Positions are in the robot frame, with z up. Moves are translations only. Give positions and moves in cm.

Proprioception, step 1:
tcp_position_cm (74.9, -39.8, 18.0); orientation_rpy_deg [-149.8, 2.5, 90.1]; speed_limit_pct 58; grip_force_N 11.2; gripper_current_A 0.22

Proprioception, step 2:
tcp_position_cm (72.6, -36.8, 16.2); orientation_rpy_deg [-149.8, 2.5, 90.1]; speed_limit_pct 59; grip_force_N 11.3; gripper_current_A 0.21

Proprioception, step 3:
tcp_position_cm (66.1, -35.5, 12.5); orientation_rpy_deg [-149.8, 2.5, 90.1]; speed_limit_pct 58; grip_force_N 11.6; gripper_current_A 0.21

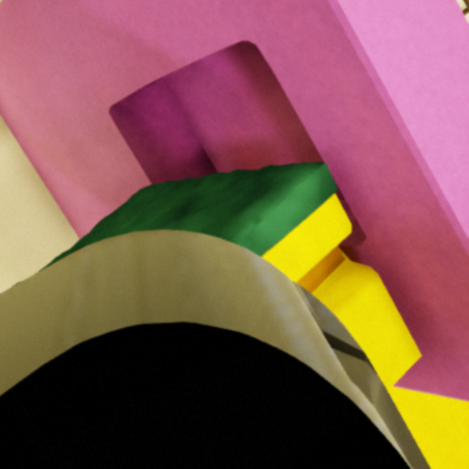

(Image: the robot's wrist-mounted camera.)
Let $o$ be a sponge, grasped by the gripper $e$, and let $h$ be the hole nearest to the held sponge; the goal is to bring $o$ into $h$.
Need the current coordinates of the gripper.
(66.1, -35.5, 12.5)

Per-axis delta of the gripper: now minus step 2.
(-6.5, 1.3, -3.7)
